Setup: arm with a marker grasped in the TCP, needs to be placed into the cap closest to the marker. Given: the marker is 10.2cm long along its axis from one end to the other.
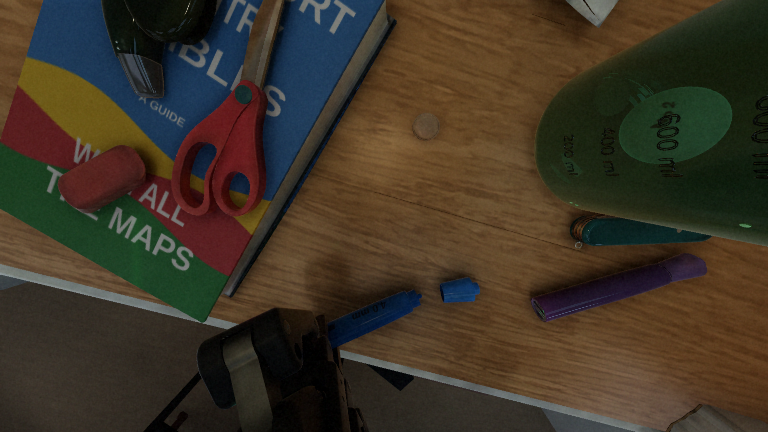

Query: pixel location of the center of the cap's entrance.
[441, 292]

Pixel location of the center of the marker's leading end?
[421, 294]

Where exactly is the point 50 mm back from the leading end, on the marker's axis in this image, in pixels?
[360, 322]

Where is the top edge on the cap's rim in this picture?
[440, 284]

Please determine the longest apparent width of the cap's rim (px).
18 px

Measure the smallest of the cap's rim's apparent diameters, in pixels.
3 px

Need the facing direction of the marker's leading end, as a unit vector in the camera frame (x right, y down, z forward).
[0.92, -0.38, 0.07]

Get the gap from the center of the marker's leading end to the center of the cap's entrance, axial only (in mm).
15.4 mm

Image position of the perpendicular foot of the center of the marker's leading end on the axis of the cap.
[421, 295]

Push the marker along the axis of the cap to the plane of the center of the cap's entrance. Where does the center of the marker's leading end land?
[442, 292]

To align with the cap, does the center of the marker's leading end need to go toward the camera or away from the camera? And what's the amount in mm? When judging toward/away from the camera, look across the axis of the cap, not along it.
Unclear from this view: somewhere between 9.0 mm toward and 12.0 mm away. A closer look or another angle would help.

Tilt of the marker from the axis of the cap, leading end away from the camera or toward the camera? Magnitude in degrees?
away, 0.6°

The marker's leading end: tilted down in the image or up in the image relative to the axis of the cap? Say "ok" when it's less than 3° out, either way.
up
